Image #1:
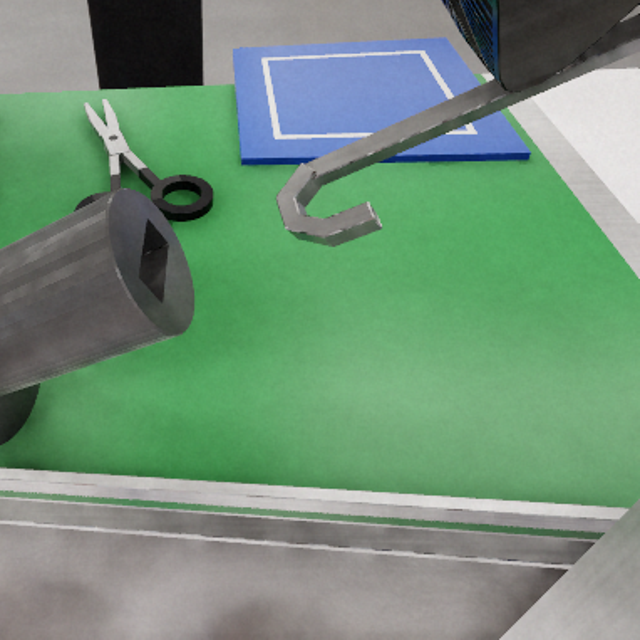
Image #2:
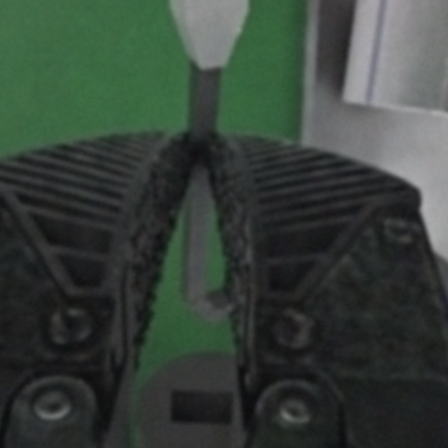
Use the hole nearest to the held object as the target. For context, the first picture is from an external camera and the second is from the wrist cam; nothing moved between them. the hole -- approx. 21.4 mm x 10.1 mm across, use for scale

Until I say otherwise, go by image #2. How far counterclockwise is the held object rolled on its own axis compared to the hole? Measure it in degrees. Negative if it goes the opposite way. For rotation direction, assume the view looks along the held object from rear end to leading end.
26
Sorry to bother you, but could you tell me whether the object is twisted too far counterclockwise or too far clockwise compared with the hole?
Counterclockwise
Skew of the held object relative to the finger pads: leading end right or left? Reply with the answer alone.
Left
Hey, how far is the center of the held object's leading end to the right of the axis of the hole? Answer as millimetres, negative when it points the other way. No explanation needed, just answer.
0
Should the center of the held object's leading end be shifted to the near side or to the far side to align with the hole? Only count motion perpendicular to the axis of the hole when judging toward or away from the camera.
Near side
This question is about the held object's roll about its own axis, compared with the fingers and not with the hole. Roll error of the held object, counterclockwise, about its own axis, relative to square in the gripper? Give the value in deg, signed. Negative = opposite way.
26
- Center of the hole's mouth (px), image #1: (154, 259)
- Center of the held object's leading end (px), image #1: (285, 218)
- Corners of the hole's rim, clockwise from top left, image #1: (147, 217), (168, 243), (162, 304), (138, 277)
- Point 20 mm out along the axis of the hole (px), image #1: (228, 228)
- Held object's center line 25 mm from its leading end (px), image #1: (402, 169)
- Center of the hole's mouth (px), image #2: (210, 407)
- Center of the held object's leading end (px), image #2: (218, 310)
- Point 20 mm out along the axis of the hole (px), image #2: (215, 356)
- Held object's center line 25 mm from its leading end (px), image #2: (225, 231)
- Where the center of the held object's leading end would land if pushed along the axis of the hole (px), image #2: (210, 395)
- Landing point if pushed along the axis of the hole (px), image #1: (162, 268)
